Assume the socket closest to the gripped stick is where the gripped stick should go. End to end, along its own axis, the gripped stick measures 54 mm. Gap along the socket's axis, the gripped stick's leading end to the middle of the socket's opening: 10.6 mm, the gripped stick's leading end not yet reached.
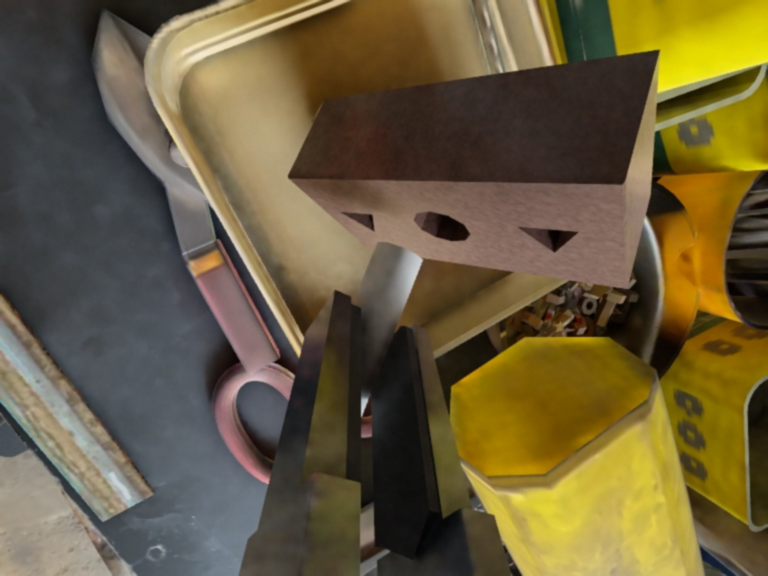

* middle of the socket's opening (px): (441, 227)
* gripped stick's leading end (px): (399, 252)
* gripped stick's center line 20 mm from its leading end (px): (369, 328)
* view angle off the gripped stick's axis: 76.9 degrees
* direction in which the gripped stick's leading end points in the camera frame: [0.37, -0.92, 0.13]
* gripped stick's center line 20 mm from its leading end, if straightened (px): (369, 328)
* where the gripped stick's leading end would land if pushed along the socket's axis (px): (414, 215)
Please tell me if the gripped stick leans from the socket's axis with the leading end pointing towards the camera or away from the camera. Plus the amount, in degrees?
towards, 5.0 degrees
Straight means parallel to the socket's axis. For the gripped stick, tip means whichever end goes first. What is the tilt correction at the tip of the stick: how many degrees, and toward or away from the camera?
5.0° away from the camera
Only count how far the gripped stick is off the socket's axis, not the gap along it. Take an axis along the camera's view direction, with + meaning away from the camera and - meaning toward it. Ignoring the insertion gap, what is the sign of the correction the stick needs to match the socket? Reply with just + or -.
+
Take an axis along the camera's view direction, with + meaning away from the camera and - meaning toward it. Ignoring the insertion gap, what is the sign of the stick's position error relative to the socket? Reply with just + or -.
-
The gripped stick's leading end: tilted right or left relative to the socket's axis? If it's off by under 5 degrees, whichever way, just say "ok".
ok
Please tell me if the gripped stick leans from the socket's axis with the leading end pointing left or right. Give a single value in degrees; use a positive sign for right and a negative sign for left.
0.5
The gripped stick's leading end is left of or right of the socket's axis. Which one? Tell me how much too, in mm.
left, 7.5 mm
